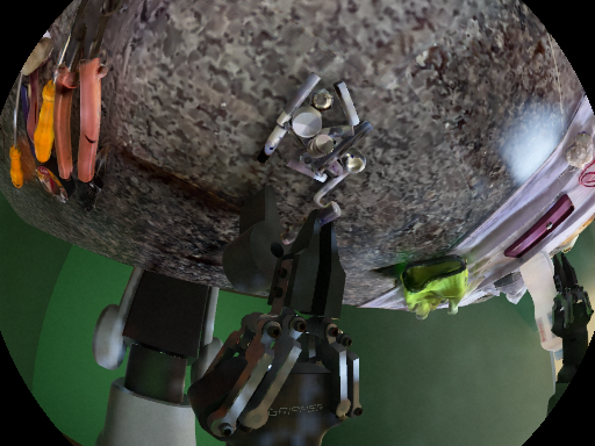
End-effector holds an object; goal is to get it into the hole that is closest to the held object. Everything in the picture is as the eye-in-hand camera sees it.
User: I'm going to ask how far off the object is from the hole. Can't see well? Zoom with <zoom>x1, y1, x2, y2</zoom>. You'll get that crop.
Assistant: <zoom>200, 190, 320, 310</zoom>
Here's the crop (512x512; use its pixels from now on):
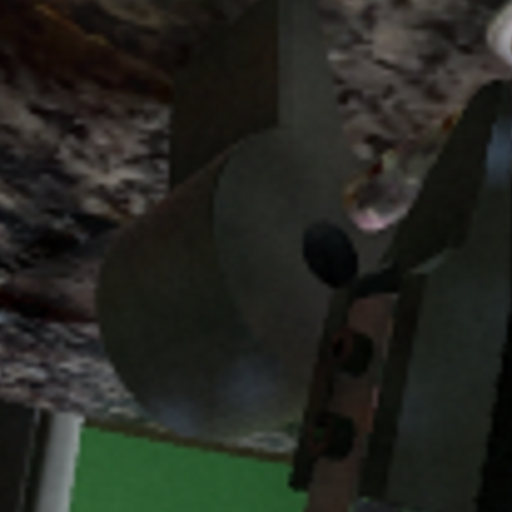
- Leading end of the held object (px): (360,203)
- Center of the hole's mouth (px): (330,254)
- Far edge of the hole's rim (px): (351,241)
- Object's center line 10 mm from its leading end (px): (404,178)
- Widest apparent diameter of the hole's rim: 74 px
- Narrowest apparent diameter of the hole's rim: 50 px
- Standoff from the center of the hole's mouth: 8.0 mm
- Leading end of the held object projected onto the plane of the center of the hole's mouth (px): (328,222)
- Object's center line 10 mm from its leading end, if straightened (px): (403,178)

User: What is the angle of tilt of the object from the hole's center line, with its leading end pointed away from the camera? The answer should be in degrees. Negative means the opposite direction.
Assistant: -1

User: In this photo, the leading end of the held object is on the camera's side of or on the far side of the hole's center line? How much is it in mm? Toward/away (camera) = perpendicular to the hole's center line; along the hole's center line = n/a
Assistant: 3.4 mm to the far side

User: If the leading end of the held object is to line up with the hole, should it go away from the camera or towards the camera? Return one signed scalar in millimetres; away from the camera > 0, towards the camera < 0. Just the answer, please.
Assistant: -3.4

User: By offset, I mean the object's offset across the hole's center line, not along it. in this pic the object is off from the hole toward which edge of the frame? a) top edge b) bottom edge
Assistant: a

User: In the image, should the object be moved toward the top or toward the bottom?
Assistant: Bottom
